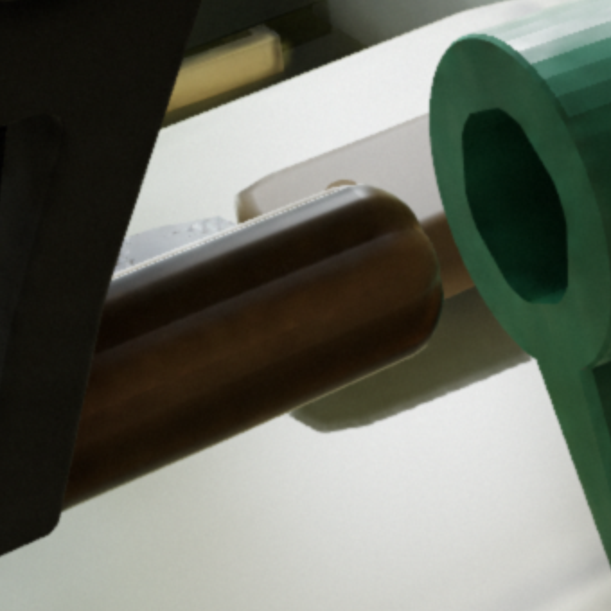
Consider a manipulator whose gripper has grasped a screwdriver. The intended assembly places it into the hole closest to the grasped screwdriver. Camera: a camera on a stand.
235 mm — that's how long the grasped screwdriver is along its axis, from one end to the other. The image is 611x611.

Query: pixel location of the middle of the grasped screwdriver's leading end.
(424, 245)
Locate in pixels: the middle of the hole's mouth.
(513, 207)
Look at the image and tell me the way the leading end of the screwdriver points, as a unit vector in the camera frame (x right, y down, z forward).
[0.89, -0.41, 0.19]
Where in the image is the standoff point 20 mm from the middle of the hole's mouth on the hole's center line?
(362, 262)
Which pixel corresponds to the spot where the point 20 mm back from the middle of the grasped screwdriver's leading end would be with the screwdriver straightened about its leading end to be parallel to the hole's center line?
(272, 300)
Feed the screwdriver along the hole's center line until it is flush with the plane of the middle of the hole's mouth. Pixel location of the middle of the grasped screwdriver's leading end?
(500, 218)
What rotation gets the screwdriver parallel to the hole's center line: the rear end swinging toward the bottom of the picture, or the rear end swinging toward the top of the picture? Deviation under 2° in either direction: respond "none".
up
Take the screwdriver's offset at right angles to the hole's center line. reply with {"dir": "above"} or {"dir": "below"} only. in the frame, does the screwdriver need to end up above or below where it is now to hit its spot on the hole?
{"dir": "above"}
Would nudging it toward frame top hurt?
No
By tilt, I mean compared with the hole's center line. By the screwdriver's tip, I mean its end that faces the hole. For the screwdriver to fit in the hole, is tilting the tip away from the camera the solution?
Yes
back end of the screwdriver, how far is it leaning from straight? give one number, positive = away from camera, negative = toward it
+3°
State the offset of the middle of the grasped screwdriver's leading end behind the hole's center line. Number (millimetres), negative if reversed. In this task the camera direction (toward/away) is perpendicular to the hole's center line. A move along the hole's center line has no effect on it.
4.5
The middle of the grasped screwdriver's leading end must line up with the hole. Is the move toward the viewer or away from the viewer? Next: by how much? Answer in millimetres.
4.5 mm toward
